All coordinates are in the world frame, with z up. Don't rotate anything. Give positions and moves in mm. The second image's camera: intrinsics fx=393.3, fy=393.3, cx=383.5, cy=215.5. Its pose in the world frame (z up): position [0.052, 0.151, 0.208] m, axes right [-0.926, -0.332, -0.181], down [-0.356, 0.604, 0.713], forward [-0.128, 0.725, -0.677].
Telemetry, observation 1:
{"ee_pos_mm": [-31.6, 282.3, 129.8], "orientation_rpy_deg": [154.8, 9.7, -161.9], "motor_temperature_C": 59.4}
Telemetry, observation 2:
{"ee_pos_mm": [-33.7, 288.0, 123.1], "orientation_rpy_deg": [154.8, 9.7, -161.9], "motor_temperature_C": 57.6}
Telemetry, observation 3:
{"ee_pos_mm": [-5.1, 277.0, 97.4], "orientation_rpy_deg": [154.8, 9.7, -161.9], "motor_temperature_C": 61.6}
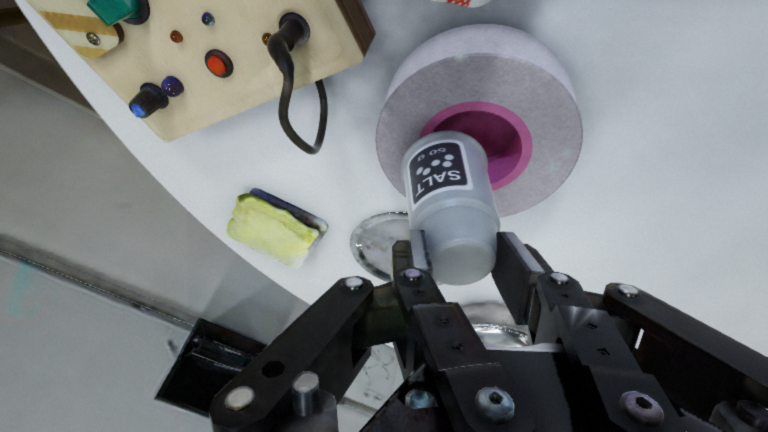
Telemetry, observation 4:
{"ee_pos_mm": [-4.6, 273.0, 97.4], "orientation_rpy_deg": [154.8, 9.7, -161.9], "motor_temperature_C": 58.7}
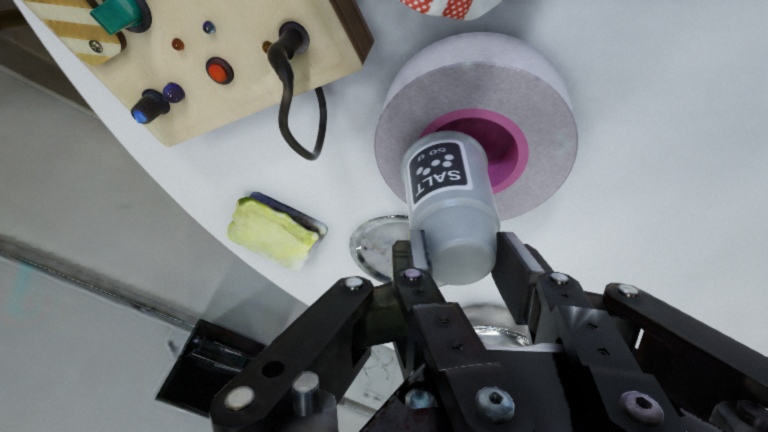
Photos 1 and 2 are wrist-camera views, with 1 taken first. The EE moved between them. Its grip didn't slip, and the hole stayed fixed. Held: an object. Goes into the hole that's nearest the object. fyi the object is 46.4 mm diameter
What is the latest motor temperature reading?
58.7 C

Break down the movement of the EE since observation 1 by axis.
[27.0, -9.3, -32.4]
